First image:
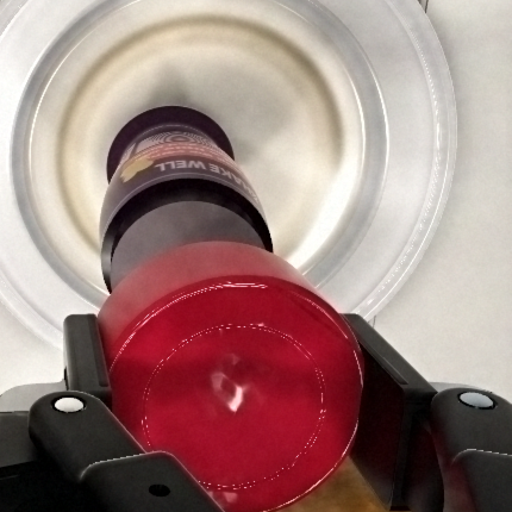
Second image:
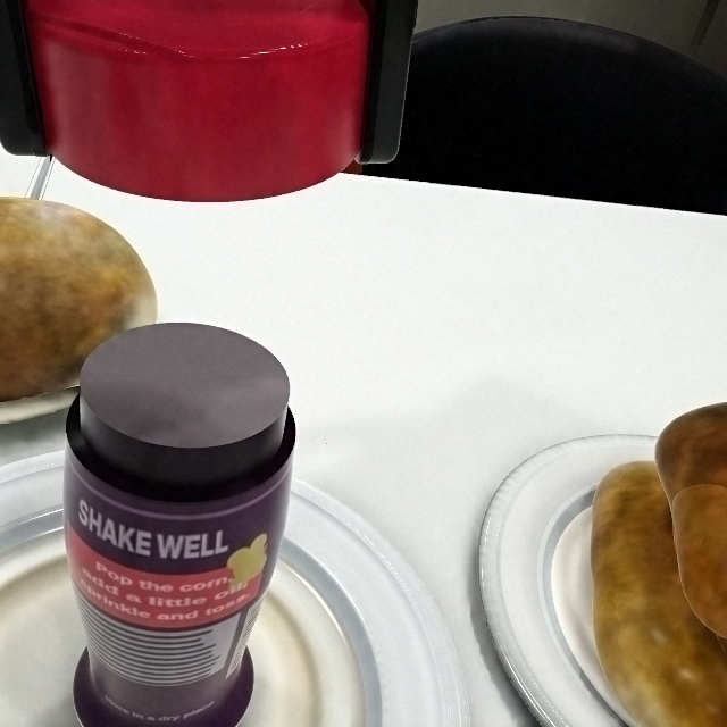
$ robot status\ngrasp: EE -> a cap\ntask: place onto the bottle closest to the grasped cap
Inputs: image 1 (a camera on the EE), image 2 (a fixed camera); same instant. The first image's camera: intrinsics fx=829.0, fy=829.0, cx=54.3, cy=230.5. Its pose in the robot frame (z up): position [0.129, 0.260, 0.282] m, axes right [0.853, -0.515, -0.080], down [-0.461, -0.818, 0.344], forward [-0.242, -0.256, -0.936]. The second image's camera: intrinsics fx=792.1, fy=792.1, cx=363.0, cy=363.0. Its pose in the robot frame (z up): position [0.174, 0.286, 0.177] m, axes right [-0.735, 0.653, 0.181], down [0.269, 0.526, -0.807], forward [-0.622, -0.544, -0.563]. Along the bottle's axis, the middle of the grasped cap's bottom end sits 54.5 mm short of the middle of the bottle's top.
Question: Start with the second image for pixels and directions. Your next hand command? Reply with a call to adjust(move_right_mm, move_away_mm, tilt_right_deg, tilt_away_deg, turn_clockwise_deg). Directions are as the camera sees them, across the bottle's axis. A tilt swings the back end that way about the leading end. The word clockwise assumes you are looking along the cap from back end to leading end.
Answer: adjust(-0.5, 5.6, 6, 3, 0)
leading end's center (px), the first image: [209, 357]
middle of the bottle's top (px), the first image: [189, 276]
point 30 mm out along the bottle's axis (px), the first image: [198, 327]
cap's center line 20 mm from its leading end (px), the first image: [232, 406]
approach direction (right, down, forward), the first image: [0.08, -0.34, 0.94]
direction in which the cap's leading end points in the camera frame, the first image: [-0.03, -0.30, 0.95]
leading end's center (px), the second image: [208, 130]
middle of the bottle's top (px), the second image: [188, 378]
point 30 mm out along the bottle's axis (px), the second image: [197, 248]
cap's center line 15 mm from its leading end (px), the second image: [204, 33]
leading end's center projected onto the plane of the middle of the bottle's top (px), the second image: [189, 395]
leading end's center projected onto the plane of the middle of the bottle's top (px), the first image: [189, 256]

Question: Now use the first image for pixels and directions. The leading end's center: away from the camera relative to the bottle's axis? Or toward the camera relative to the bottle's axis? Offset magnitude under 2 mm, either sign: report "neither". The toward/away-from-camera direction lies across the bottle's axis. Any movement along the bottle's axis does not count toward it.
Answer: toward

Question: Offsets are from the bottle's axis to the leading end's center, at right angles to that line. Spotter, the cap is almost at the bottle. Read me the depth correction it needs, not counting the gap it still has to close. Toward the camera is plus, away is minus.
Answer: -6 mm
